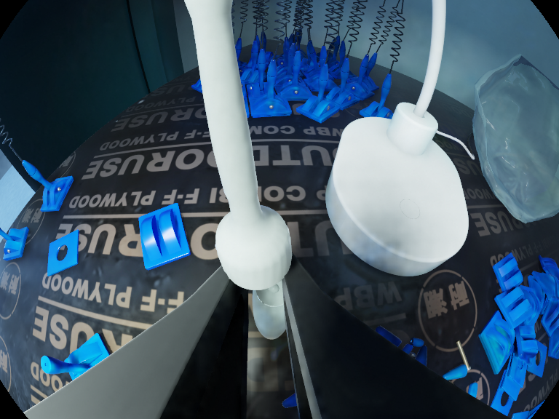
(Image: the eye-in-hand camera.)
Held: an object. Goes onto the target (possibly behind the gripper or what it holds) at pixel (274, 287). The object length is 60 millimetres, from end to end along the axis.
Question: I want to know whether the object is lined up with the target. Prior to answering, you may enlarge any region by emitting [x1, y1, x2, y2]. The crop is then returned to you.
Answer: [170, 180, 330, 340]
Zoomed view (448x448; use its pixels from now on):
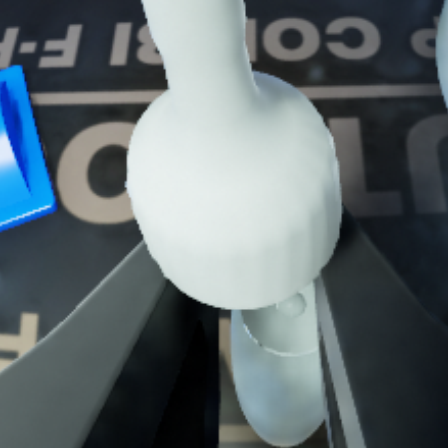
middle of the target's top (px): [291, 301]
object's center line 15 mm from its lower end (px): [221, 126]
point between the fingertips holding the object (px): [261, 233]
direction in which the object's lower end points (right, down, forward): [0.02, 0.63, 0.78]
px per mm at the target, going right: 7.7
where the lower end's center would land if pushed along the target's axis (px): [253, 294]
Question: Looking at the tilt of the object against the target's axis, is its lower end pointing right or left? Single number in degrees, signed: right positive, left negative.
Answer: +3
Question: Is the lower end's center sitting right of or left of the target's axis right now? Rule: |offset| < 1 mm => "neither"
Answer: left
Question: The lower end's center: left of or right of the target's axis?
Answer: left
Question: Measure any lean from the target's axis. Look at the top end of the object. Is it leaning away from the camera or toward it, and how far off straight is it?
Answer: Away from the camera, 5 degrees
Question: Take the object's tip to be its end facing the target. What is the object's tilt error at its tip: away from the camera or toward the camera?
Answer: The tip is off by 5° toward the camera.
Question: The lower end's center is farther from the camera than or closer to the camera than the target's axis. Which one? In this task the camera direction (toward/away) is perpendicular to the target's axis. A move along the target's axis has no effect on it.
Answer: farther
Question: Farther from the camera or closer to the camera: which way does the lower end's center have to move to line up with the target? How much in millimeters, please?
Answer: 1.1 mm closer
